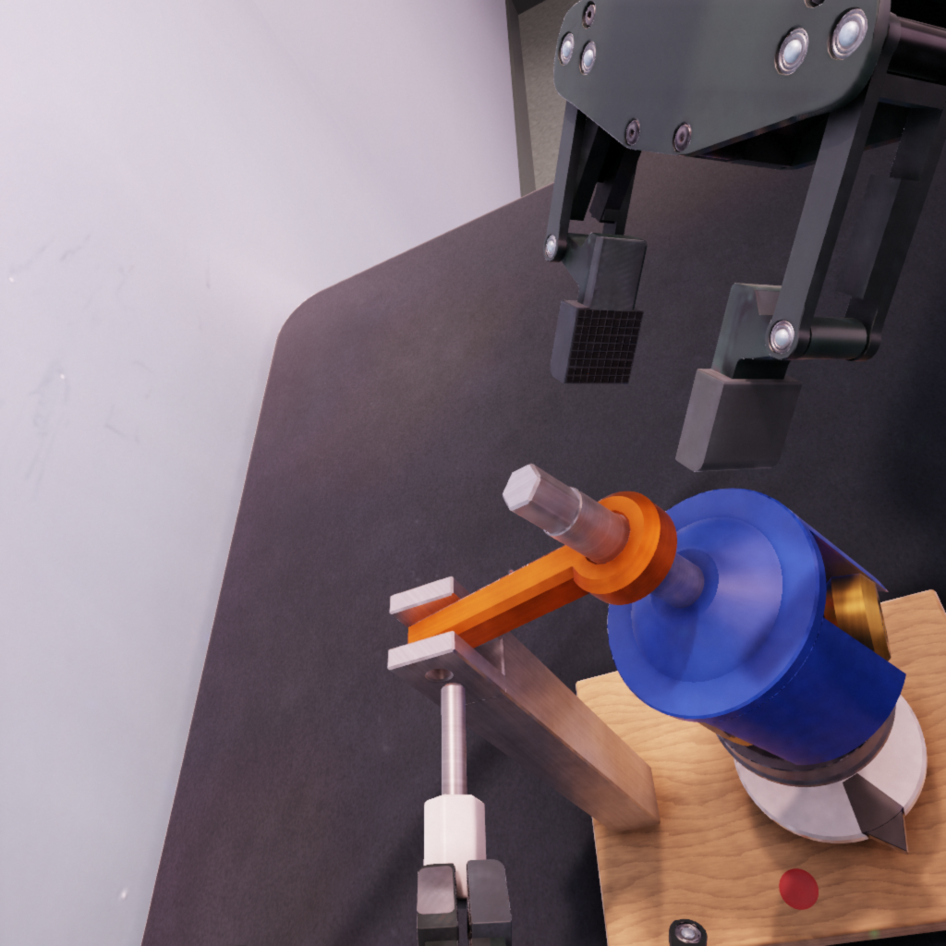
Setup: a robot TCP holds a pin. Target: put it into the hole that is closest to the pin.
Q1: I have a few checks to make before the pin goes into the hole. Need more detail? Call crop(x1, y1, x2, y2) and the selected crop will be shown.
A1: crop(370, 610, 550, 790)
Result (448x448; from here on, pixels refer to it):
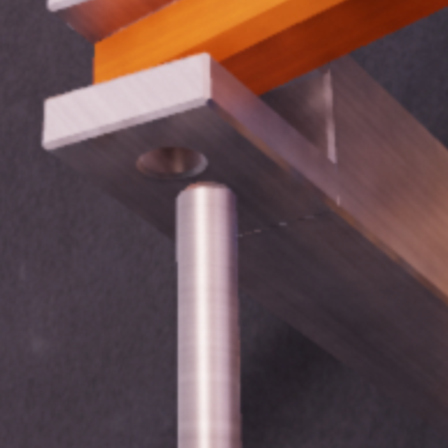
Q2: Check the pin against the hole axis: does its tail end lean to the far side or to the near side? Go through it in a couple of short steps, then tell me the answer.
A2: Leading end at (206, 189)
20 mm back along its center line: (208, 388)
If it were straight, that would be at (209, 383)
The difference has a component of 6.0 px to the far side
At about 3.81 px/mm, that's 6.0 / 3.81 = 1.6 mm
Its tail end leans asin(1.6 / 20) = 5° that way, so its leading end points to the near side
So: Far side
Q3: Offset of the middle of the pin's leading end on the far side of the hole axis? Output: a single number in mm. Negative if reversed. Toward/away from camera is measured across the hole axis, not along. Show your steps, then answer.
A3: Leading end at (206, 189), hole at (171, 161)
Gap along the axis ≈ 5.2 mm
Pushed straight in, it lands at (206, 143)
Its miss has a component of 18.0 px to the near side
Scale that way ≈ 4.34 px/mm
Offset = 18.0 / 4.34 = 4.1 mm
So: -4.1
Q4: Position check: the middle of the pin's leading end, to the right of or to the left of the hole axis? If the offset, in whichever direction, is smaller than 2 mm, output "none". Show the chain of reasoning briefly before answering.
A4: Leading end at (206, 189), hole at (171, 161)
Gap along the axis ≈ 5.2 mm
Pushed straight in, it lands at (206, 143)
Its miss has a component of 34.2 px right
Scale that way ≈ 9.57 px/mm
Offset = 34.2 / 9.57 = 3.6 mm
So: Right
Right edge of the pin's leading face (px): (235, 189)
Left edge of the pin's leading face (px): (177, 190)
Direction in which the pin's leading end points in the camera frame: [-0.03, -0.82, 0.58]
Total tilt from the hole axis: 4°
